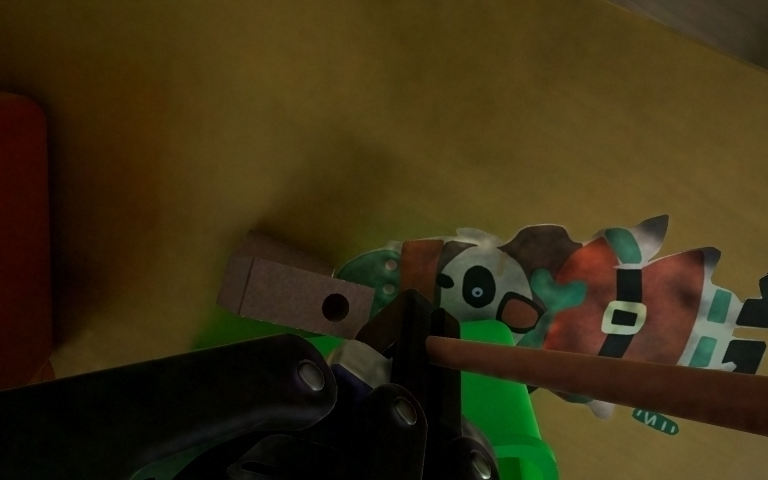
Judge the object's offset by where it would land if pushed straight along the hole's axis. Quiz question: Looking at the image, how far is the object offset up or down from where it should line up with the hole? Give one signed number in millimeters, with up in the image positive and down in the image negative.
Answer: -6 mm
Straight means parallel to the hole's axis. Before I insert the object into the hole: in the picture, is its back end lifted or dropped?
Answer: Lifted
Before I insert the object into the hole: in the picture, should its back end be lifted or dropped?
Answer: Dropped
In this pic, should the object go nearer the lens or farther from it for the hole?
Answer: Nearer
